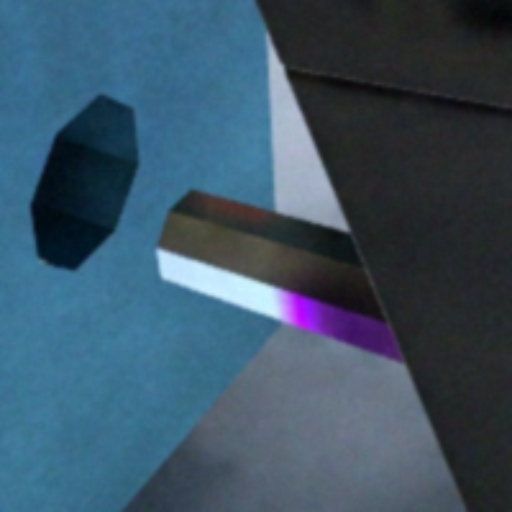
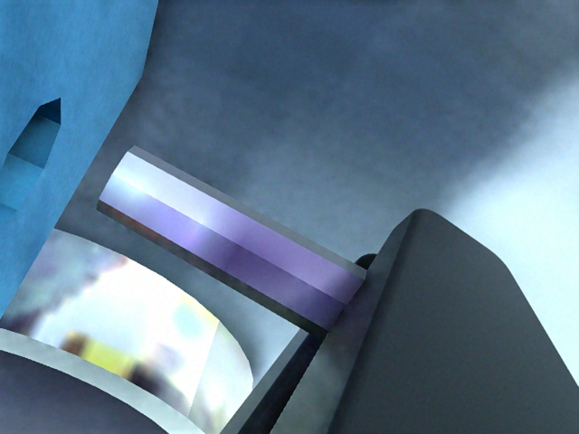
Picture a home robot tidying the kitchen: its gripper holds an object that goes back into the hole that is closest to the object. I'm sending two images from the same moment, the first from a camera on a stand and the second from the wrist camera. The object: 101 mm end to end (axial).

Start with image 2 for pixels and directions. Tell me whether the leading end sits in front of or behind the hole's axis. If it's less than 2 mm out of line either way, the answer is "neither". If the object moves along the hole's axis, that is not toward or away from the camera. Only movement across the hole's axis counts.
neither

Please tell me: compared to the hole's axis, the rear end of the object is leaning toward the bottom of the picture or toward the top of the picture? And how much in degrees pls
5° down

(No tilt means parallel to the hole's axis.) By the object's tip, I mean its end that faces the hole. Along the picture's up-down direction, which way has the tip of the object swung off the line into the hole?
Upward

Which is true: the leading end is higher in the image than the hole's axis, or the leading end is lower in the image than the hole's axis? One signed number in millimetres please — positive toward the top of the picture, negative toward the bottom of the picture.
2

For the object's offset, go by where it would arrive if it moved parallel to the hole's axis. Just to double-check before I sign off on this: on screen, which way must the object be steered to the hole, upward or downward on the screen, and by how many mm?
Downward, 2 mm

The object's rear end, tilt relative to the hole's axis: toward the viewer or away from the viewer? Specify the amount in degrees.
0°
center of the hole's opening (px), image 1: (86, 183)
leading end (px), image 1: (186, 236)
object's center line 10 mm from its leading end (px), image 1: (333, 283)
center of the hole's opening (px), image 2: (27, 162)
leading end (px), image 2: (115, 177)
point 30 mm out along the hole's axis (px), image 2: (363, 312)
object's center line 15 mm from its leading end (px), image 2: (275, 266)
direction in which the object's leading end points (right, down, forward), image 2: [-0.85, -0.49, -0.19]
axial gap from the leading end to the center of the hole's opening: 6 mm
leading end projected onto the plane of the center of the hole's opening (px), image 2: (39, 142)
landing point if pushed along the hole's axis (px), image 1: (93, 204)
